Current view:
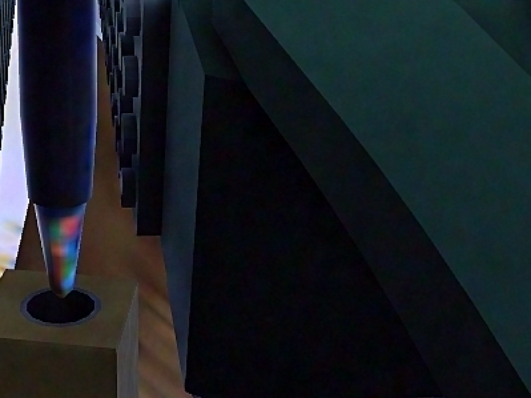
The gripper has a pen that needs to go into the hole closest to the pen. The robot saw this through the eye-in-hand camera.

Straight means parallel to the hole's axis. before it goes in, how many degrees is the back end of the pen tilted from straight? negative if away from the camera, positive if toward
+4°
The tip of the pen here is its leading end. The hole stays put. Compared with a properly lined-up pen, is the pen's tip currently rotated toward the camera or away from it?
The tip is rotated 4° away from the camera.
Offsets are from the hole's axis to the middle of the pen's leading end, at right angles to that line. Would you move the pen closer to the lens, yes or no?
No
